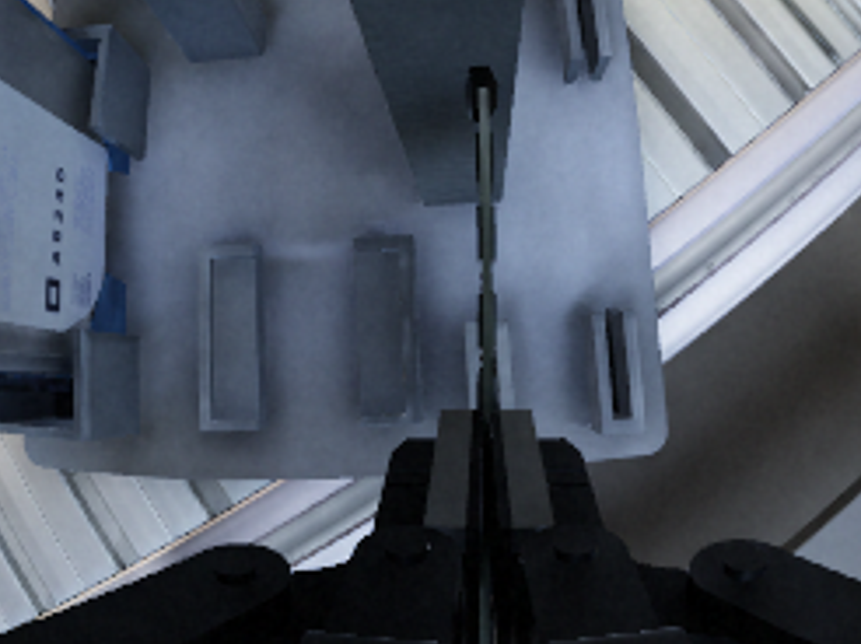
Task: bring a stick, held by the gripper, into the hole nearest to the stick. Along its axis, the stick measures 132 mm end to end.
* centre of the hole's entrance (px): (481, 97)
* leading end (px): (483, 111)
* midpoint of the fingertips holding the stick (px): (485, 480)
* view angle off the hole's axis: 71.5°
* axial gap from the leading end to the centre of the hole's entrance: 3.8 mm
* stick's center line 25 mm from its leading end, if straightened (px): (491, 246)
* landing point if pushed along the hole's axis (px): (482, 92)
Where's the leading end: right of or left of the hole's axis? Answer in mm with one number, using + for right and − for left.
0.2
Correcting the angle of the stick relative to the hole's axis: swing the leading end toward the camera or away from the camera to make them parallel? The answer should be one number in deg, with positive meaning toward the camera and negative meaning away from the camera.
-1.9
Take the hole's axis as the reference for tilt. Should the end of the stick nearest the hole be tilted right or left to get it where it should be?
left
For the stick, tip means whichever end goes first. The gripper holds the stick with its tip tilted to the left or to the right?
The tip is tilted to the right.
